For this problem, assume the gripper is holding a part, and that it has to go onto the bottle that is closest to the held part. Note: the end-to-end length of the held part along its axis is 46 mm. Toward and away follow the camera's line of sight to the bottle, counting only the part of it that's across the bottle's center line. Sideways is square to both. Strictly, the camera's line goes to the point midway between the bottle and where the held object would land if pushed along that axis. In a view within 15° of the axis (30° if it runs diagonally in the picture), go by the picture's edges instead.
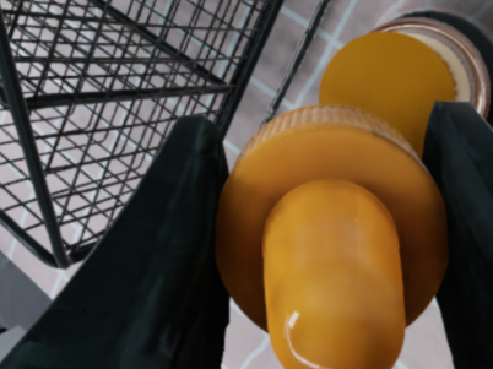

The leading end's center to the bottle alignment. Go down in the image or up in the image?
up
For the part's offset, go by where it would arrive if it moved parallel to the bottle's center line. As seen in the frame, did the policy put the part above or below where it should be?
Below
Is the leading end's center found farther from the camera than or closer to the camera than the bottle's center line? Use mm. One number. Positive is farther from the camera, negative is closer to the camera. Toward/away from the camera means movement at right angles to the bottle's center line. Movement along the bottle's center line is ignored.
+9.6
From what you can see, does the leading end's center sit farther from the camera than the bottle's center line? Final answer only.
yes
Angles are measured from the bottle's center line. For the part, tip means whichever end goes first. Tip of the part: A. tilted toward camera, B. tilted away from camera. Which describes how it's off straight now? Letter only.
B
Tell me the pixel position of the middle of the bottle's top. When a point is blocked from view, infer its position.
[382, 102]
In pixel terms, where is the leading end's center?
[326, 203]
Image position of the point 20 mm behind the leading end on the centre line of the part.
[328, 244]
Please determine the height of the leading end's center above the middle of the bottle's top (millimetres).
18.6
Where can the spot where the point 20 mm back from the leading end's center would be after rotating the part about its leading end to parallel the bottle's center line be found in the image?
[264, 243]
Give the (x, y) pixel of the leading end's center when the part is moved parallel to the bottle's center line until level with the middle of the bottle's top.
[365, 178]
